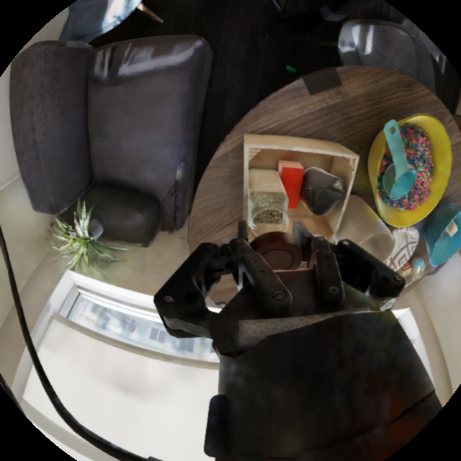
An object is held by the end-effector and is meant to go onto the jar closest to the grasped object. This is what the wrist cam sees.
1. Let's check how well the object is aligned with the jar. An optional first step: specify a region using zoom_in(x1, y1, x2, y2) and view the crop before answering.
zoom_in(200, 200, 300, 300)
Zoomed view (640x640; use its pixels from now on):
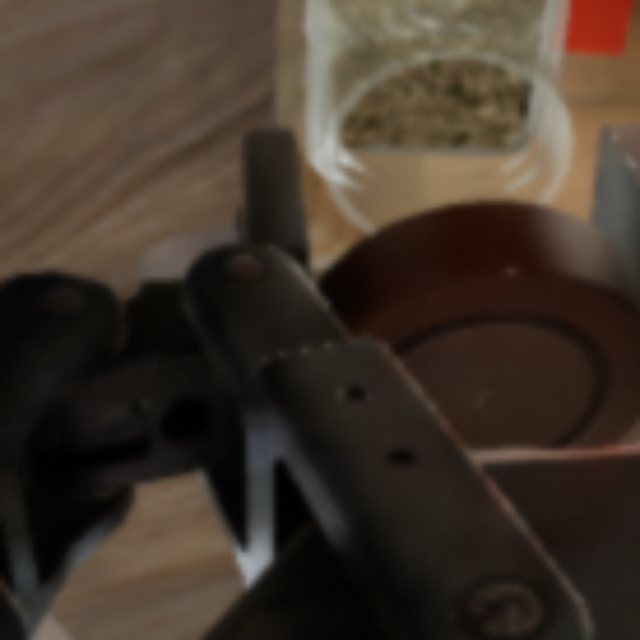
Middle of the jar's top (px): [448, 156]
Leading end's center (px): [470, 329]
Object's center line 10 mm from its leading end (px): [481, 388]
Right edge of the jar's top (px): [573, 135]
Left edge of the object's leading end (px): [300, 359]
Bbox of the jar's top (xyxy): [323, 46, 571, 252]
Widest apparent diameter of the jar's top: 251 px
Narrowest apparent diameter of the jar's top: 203 px
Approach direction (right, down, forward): [0.06, -0.62, 0.78]
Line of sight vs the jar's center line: 37°
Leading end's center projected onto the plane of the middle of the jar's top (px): [442, 155]
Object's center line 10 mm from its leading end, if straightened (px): [478, 386]

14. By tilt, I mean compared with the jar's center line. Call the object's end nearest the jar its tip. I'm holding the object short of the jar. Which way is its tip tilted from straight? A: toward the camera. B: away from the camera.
A

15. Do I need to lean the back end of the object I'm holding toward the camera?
Yes.

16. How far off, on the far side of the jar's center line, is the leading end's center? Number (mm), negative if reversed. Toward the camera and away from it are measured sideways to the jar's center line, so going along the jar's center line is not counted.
-0.4

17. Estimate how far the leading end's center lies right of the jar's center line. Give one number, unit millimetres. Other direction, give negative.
-0.8

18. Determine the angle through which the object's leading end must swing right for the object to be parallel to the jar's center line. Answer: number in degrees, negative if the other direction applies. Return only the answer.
2
